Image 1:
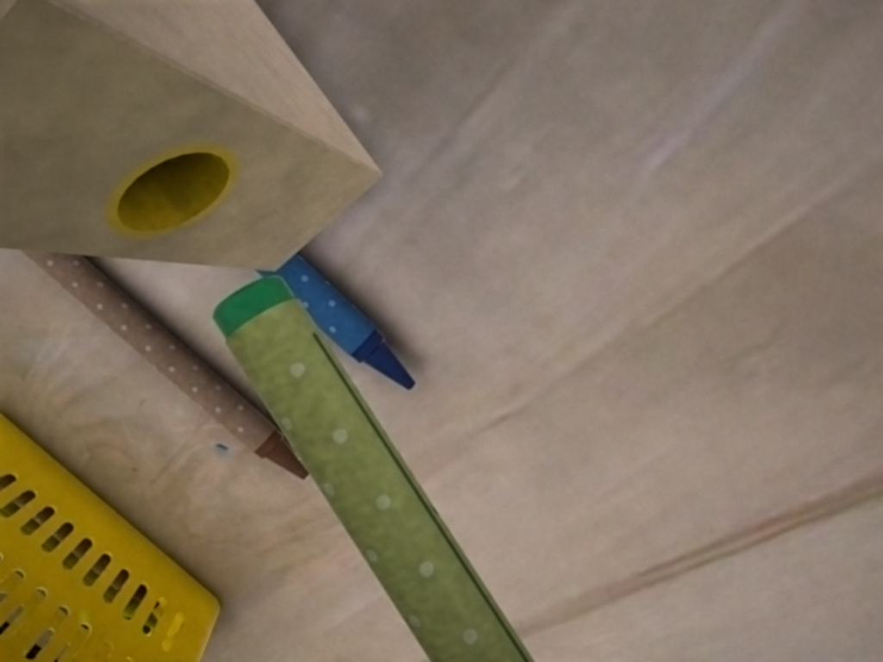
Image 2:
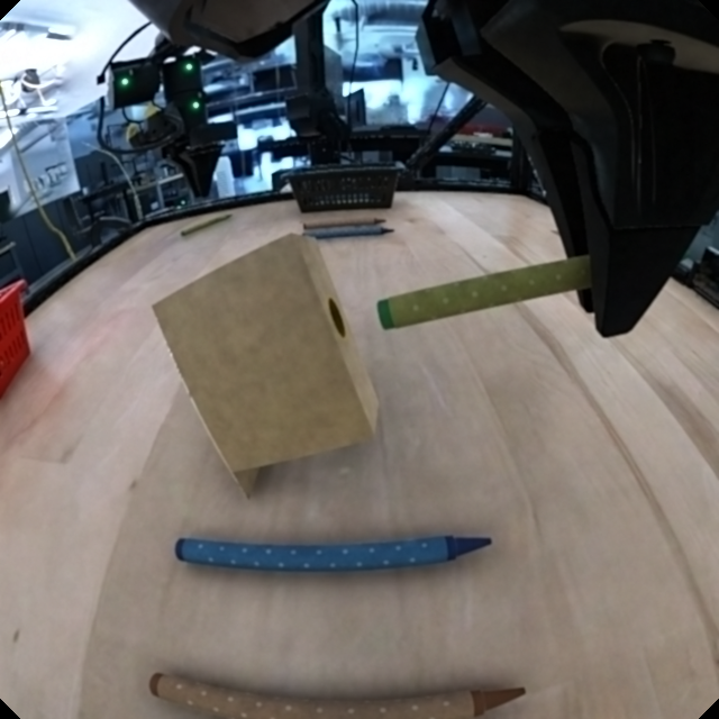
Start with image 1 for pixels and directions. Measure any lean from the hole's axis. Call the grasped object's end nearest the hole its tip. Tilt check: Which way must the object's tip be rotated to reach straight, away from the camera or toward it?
The tip must be rotated 6° away from the camera.

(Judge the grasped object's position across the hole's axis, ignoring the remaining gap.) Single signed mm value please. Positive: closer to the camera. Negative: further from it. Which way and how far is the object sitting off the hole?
-3.4
